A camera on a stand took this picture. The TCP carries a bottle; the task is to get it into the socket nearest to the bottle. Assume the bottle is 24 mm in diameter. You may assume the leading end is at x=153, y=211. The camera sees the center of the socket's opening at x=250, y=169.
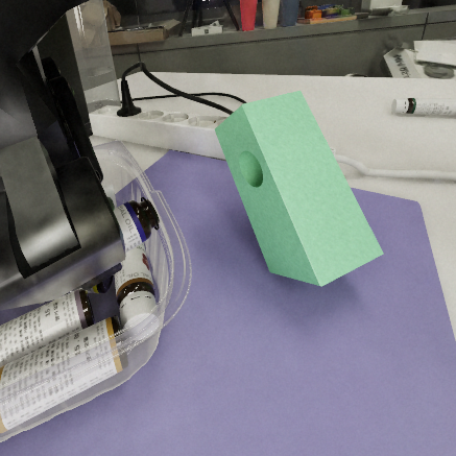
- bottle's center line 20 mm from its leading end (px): x=122, y=228
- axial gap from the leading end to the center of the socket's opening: 71.5 mm
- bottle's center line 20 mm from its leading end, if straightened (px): x=120, y=222
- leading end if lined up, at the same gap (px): x=150, y=201
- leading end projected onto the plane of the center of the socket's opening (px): x=254, y=177
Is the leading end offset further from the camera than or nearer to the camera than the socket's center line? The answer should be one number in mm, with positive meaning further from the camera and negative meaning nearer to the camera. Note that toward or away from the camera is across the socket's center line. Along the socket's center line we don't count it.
-0.5
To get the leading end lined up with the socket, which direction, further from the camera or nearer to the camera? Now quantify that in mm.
further, 0.5 mm
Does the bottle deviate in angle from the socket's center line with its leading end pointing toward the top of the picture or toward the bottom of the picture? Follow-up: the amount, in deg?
up, 11°
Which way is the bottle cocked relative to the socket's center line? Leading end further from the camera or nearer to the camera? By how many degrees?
0°
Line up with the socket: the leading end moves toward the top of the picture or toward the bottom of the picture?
up
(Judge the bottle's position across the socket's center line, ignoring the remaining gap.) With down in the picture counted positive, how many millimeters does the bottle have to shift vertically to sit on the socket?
-5.8 mm
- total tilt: 11°
